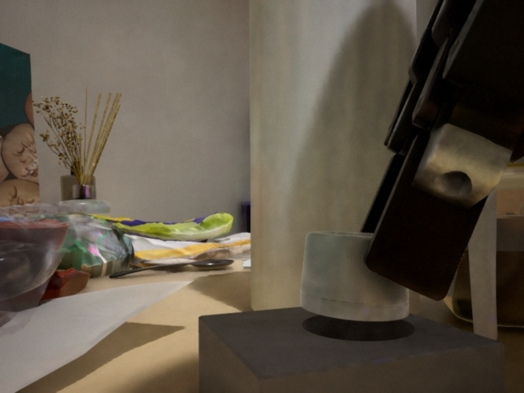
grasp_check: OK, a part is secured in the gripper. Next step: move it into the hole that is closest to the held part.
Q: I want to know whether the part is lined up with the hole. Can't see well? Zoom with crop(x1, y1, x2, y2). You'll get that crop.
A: crop(250, 173, 470, 393)
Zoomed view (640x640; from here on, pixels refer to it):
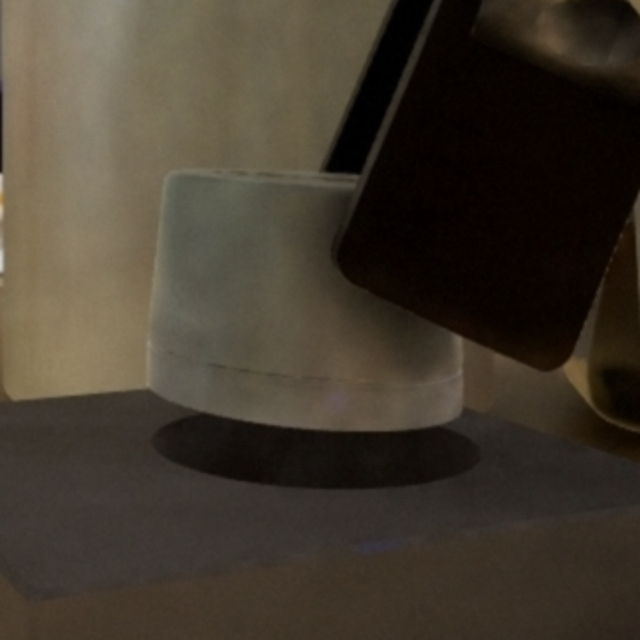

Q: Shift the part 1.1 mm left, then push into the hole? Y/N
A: No. That move goes the wrong way. Tilt the part's rear end 3 deg left, pivoting on its lower end. Move the part 1.1 mm right. Then guide it straight in.

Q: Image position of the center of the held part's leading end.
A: [300, 390]

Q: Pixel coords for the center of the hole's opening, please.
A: [312, 442]

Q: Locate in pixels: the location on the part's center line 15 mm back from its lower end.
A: [306, 243]

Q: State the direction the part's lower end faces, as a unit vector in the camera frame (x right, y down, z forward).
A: [-0.04, 1.00, -0.02]

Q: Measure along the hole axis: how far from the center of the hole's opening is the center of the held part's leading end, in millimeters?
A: 5.2 mm

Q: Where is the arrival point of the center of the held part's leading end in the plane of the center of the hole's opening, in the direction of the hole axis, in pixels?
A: [301, 442]

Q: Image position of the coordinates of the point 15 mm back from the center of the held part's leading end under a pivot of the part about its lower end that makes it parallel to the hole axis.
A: [297, 243]
